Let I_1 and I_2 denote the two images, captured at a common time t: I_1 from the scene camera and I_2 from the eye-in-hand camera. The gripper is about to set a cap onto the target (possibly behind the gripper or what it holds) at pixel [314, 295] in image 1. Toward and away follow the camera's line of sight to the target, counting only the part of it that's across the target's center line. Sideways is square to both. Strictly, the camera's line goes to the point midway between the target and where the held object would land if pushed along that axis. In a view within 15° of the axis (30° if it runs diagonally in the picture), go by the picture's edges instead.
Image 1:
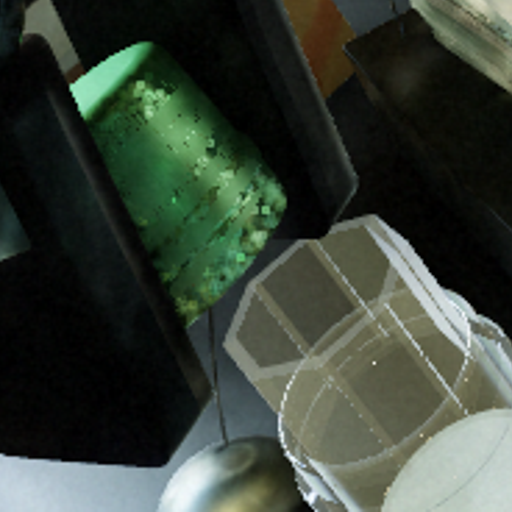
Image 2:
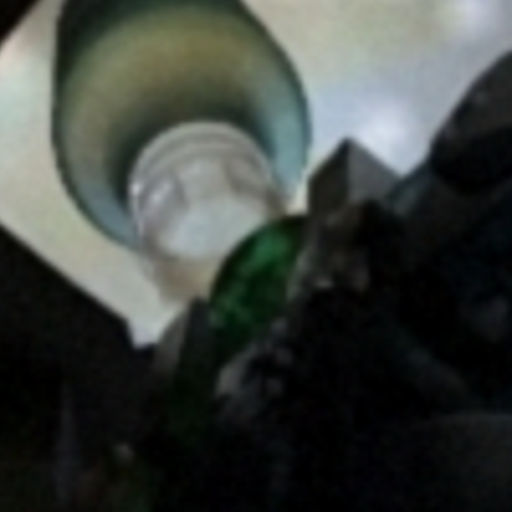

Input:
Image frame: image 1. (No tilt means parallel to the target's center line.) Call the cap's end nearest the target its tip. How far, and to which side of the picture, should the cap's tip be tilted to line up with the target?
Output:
3° to the left
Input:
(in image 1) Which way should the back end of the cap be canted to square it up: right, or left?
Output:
It should be canted right.
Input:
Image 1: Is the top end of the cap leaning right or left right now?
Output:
Left
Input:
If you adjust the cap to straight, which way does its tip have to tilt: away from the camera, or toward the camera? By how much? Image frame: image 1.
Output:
Away from the camera, 13 degrees
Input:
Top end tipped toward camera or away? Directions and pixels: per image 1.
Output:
away
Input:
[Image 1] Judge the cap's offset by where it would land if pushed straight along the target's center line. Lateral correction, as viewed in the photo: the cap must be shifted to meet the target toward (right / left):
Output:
Right
